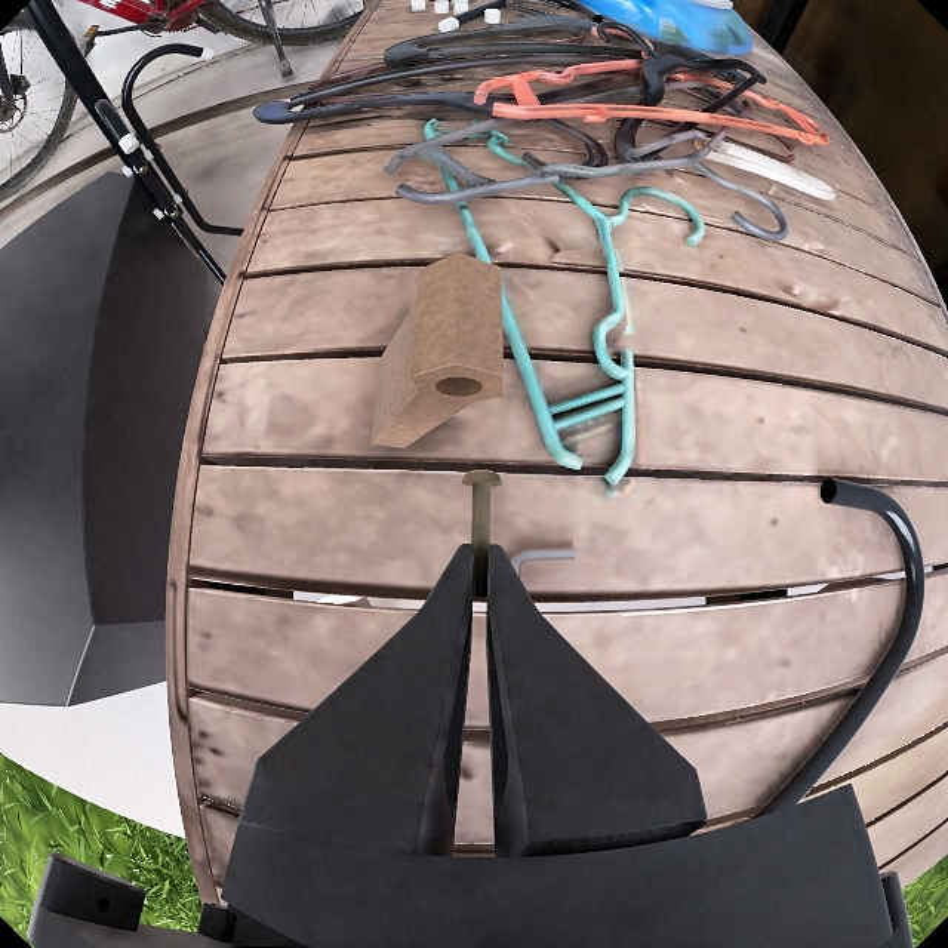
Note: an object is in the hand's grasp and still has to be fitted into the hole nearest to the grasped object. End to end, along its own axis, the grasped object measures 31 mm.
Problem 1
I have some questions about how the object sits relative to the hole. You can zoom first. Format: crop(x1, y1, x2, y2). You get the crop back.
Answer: crop(280, 350, 650, 720)
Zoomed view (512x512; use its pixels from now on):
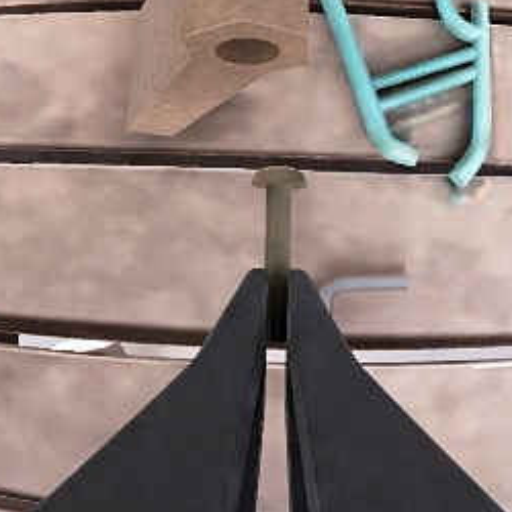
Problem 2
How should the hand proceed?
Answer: Move the object 6.2 mm left and 3.1 mm toward the camera. Then guide it straight in.
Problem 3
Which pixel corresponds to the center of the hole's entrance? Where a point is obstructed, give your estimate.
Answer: (247, 52)
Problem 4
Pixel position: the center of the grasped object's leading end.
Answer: (279, 168)
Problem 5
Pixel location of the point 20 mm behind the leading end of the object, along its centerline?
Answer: (277, 279)
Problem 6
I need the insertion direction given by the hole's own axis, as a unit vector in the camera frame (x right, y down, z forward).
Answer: [0.01, -0.97, 0.23]
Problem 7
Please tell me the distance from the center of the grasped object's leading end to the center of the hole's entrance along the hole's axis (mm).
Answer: 21.6
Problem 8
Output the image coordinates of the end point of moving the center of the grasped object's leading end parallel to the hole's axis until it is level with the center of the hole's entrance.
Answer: (279, 59)
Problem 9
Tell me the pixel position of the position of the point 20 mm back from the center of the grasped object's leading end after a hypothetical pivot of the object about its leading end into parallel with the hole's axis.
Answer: (278, 279)
